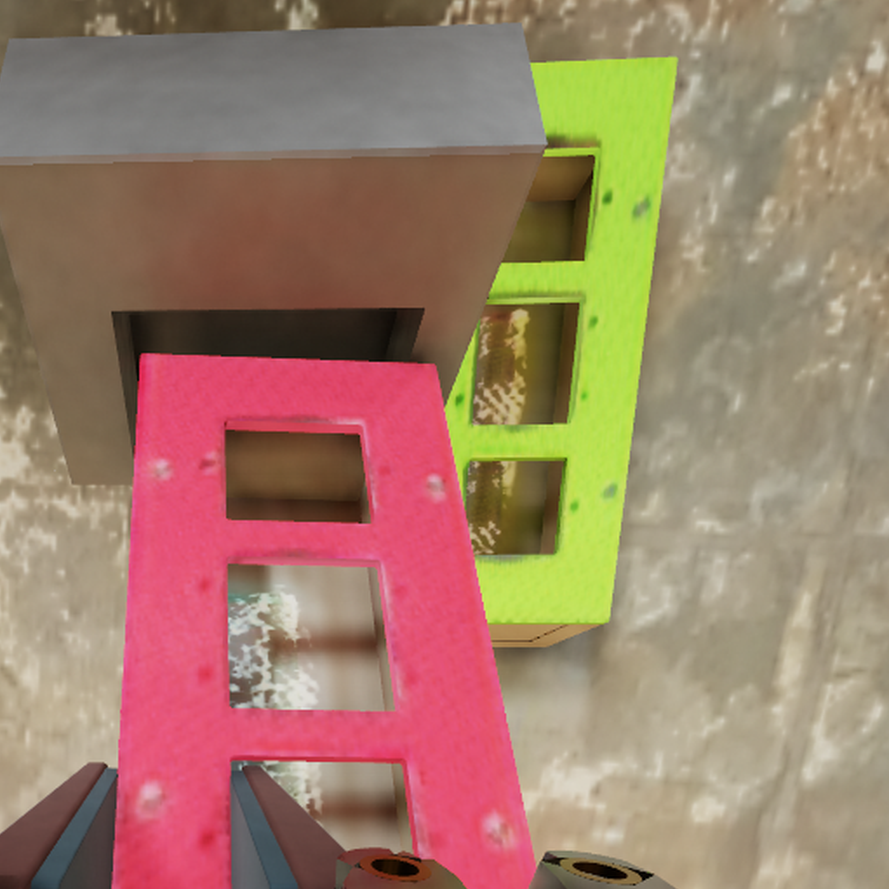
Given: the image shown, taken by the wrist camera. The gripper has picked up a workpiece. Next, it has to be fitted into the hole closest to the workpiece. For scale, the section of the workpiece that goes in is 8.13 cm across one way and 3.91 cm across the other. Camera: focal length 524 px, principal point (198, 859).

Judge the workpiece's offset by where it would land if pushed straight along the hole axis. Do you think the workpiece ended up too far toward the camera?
No

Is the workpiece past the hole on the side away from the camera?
Yes

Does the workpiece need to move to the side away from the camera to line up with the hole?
No

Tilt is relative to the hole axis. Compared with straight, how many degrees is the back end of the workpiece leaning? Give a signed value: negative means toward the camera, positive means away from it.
-2°

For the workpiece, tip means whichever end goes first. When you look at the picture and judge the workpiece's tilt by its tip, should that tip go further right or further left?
The tip should go further right.

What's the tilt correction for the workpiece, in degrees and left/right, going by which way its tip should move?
2° right

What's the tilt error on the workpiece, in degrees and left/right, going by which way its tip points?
2° left

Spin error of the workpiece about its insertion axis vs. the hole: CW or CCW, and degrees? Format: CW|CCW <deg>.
CW 3

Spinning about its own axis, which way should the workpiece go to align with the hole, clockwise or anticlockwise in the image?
It should go anticlockwise.

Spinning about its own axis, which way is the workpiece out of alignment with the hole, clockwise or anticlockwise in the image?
It's out clockwise.

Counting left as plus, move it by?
5.2 mm

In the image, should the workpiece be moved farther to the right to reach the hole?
No

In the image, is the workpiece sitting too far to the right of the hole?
Yes
